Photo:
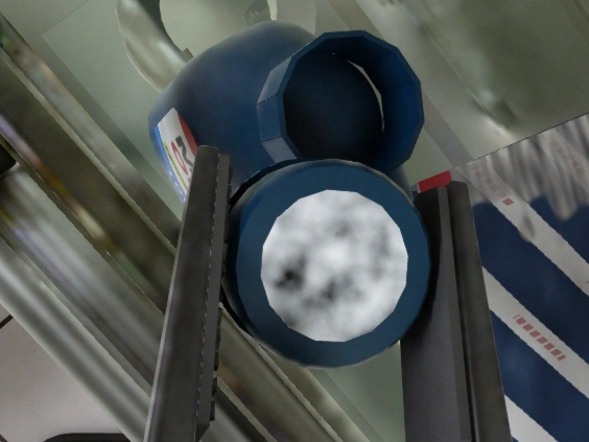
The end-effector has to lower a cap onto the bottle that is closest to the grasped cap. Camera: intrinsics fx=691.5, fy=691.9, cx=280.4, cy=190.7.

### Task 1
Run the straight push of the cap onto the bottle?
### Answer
No. Tilt the cap's tail end 3.4° farther from the camera, pivoting on its leading end. Shift the cap 0.0323 m up in the image and 0.0138 m farther from the camera. Then guide it straight on.
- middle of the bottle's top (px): (352, 108)
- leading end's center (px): (305, 254)
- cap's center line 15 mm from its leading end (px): (322, 260)
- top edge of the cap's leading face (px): (301, 158)
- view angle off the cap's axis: 13.8°
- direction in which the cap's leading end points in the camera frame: [-0.19, 0.01, 0.98]
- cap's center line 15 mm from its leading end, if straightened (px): (326, 261)
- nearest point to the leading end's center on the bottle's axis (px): (359, 105)
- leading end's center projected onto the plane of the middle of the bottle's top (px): (299, 252)
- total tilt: 3.5°
